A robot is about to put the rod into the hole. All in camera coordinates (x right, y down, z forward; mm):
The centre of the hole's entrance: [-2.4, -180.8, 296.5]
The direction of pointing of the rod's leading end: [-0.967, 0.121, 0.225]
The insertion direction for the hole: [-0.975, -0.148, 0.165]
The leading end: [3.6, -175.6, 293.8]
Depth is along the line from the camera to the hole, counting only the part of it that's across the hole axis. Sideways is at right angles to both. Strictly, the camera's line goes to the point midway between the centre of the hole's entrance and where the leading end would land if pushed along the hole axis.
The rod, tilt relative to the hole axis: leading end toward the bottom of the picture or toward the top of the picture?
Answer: Down

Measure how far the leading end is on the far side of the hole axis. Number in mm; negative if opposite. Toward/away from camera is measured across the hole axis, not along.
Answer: -3.5

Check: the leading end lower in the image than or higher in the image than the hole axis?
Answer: Lower
